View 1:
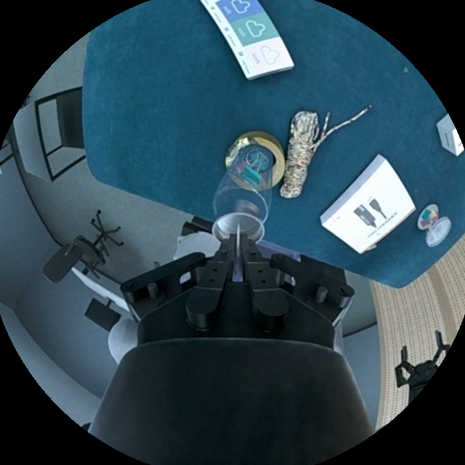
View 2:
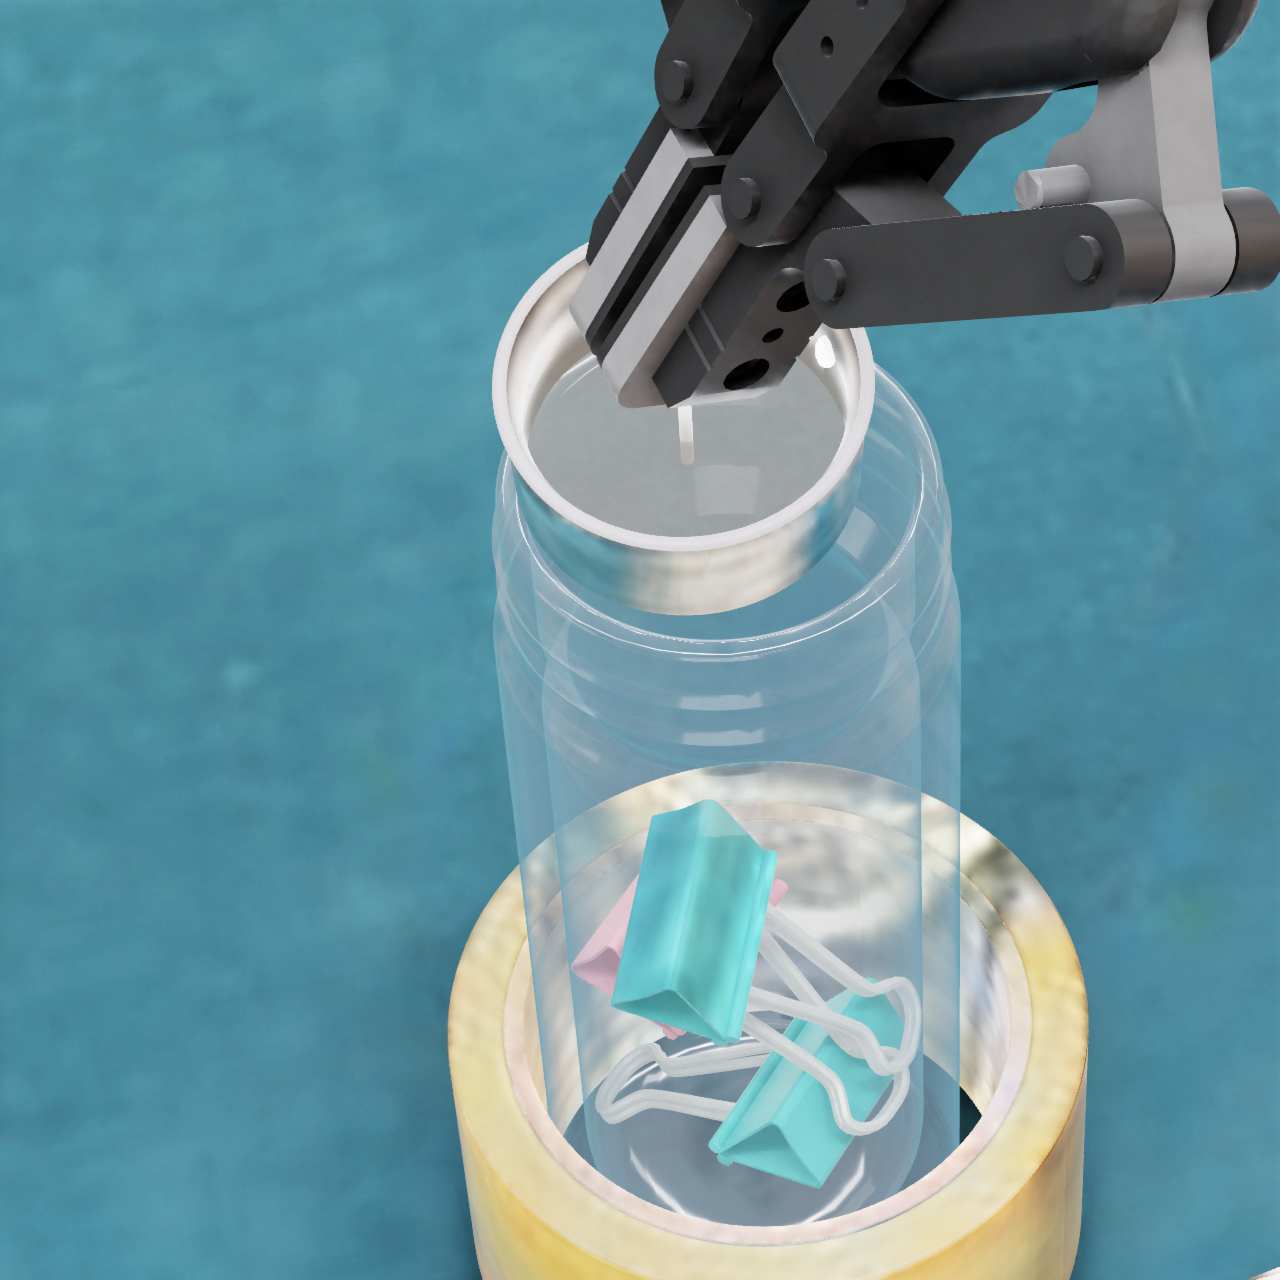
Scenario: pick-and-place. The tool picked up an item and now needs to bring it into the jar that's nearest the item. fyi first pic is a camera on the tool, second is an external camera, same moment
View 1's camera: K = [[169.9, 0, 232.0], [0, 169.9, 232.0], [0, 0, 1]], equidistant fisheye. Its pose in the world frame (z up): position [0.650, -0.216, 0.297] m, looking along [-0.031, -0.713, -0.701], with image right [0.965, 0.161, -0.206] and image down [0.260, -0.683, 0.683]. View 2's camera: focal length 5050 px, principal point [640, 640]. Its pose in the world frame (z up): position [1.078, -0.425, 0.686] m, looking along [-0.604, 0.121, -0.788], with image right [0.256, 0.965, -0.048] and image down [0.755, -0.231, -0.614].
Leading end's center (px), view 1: [238, 217]
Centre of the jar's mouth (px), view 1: [239, 210]
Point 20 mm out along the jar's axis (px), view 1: [236, 222]
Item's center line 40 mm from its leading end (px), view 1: [238, 248]
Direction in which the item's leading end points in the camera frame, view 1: [0.04, -0.74, 0.67]
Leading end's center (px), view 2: [687, 461]
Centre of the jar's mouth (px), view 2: [718, 481]
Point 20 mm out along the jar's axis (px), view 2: [713, 385]
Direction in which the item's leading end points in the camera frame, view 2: [0.04, 0.46, 0.89]
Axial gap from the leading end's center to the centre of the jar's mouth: 6.3 mm
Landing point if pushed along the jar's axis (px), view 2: [689, 491]
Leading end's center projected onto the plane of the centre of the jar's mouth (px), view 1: [239, 213]
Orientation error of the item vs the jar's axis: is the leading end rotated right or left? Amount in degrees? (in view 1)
Left, 10°
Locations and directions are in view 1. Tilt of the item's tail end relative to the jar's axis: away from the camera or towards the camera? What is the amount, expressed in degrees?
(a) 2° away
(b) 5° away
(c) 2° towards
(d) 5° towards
a
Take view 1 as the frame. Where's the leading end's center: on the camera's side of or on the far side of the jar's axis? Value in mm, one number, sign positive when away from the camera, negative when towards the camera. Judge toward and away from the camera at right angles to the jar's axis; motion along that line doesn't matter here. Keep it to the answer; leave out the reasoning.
4.3
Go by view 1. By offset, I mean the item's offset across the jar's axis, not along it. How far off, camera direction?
4.3 mm too far from the camera.
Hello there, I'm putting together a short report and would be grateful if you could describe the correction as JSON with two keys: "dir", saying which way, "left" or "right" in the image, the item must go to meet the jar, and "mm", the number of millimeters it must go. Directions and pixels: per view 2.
{"dir": "right", "mm": 4.0}
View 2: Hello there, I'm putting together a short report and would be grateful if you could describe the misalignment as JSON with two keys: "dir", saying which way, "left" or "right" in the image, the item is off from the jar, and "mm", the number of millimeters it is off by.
{"dir": "left", "mm": 4.0}
